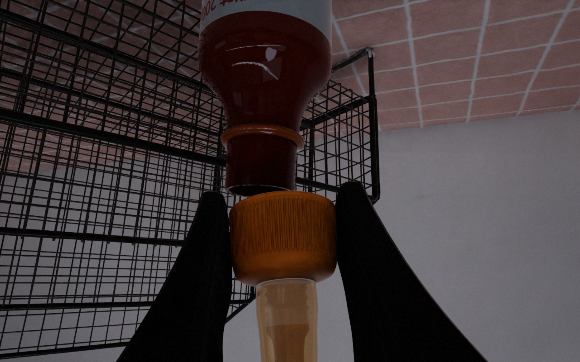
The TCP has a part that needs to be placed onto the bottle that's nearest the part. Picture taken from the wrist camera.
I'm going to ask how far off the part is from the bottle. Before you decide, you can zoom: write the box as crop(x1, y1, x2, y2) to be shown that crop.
crop(170, 82, 450, 362)
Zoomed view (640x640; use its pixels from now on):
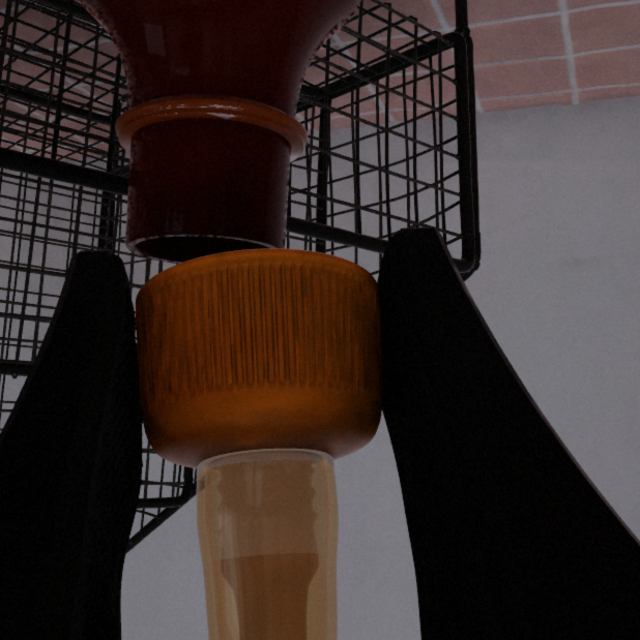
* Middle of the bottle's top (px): (205, 251)
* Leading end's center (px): (257, 297)
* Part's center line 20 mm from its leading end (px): (266, 447)
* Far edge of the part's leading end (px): (254, 335)
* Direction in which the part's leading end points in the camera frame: [-0.06, -0.90, 0.44]

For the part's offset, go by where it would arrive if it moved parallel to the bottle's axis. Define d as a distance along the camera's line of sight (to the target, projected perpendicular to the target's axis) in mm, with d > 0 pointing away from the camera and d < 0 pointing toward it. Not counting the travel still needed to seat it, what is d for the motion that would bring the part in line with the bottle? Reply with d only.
15

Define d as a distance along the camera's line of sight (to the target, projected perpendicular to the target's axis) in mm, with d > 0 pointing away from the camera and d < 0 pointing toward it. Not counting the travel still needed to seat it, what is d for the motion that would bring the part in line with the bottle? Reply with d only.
15

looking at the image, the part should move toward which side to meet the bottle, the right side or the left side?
the left side

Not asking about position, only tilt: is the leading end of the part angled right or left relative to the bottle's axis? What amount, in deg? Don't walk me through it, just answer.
5° left

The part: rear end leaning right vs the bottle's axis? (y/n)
Yes

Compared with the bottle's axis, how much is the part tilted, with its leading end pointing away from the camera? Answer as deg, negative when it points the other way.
13
